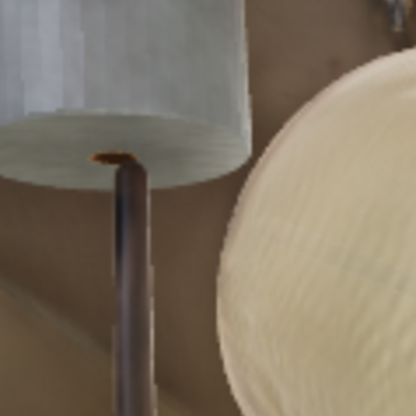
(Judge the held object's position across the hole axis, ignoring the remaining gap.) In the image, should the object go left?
Yes
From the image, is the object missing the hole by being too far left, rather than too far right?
No
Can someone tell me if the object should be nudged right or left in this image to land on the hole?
It should be nudged left.
